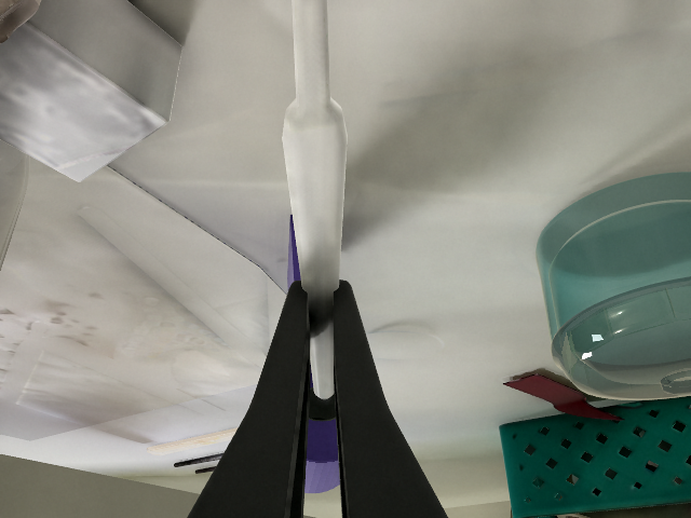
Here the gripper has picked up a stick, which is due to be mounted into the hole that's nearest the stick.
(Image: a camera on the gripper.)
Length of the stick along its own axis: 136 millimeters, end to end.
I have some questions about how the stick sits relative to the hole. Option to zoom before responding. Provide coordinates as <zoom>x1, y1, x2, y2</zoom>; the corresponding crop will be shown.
<zoom>250, 320, 390, 460</zoom>
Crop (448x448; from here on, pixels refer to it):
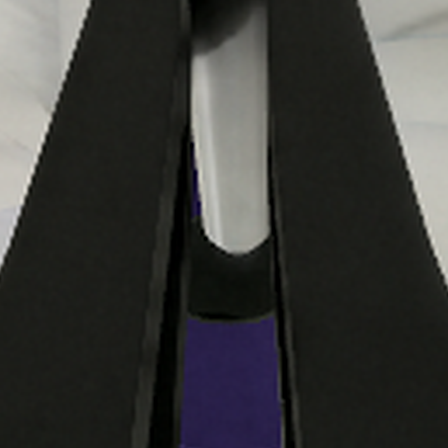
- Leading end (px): x=238, y=241
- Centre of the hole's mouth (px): x=229, y=268
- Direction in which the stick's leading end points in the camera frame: [-0.01, 0.62, 0.79]
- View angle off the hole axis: 18 deg
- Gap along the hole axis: 12.6 mm
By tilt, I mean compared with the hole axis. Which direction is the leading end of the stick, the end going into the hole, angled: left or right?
right
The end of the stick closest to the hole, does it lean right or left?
It leans right.
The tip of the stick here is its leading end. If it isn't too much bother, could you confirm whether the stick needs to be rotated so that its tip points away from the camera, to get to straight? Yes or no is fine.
Yes
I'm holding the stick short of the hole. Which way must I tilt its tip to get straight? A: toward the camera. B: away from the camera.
B
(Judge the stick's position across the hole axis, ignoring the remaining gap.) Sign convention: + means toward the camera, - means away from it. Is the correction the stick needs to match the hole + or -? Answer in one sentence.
The correction is -.
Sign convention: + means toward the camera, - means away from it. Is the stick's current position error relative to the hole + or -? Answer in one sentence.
The error is +.
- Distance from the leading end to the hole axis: 1.8 mm
